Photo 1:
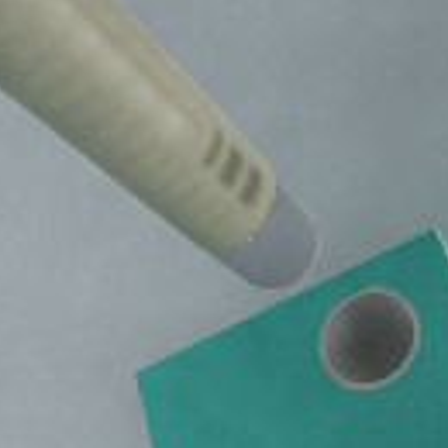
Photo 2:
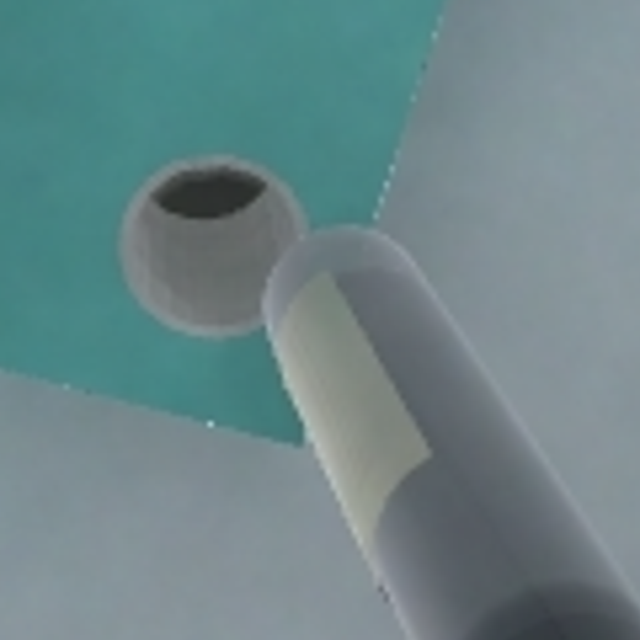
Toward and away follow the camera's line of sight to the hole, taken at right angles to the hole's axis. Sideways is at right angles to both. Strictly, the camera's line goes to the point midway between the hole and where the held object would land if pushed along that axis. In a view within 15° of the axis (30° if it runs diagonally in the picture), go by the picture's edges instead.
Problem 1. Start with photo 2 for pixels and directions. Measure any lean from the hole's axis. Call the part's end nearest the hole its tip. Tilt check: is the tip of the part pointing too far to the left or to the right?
left
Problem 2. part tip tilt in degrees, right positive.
-5
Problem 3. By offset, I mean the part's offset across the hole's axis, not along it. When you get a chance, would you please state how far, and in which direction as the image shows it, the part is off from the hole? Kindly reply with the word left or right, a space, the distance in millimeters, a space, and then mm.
right 6.7 mm
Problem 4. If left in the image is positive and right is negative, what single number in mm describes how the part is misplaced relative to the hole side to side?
-6.7 mm
